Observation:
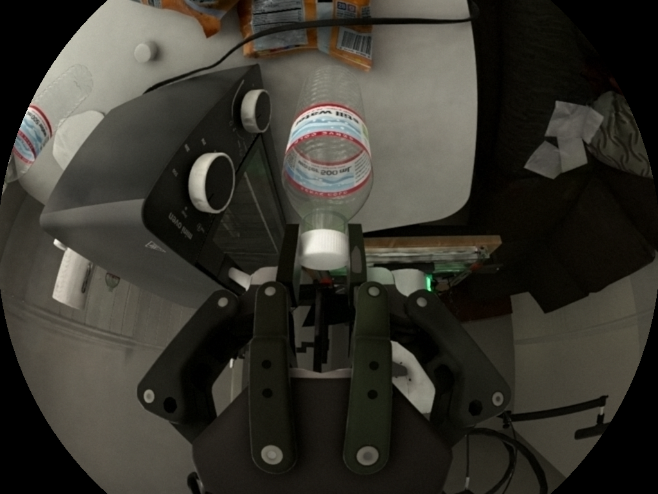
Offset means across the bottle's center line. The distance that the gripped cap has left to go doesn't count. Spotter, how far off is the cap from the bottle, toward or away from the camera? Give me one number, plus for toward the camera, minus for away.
+11.4 mm
